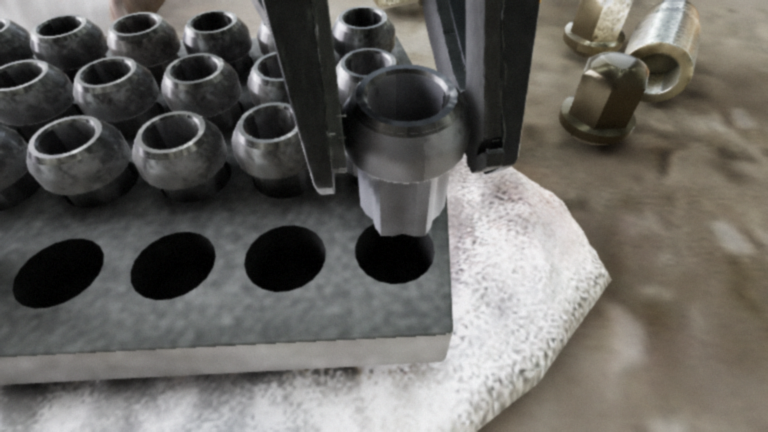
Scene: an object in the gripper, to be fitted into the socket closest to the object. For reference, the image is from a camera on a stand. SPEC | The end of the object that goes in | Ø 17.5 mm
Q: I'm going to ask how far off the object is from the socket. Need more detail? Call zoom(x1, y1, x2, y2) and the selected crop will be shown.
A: zoom(280, 30, 550, 300)
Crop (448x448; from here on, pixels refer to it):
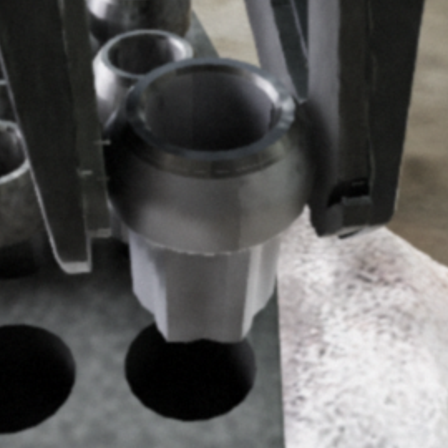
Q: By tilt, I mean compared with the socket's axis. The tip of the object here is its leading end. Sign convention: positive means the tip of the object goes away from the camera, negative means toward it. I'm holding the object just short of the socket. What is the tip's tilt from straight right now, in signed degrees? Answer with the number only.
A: 2
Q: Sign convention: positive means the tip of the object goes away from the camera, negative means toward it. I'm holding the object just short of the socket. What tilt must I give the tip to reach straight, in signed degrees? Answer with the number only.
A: -2
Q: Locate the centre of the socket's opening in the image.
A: [190, 364]
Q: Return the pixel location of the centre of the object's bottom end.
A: [203, 294]
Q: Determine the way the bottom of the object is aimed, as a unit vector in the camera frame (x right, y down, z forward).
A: [0.01, 0.62, 0.79]
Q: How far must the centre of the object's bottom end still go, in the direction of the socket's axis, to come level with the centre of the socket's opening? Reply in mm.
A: 14.1 mm
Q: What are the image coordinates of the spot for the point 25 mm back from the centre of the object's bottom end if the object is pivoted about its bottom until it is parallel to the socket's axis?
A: [207, 129]
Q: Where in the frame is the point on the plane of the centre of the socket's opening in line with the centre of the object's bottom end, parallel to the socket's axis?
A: [201, 360]
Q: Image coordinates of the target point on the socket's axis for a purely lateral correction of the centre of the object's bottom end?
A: [191, 299]
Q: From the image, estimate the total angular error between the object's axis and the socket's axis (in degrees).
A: 2 deg
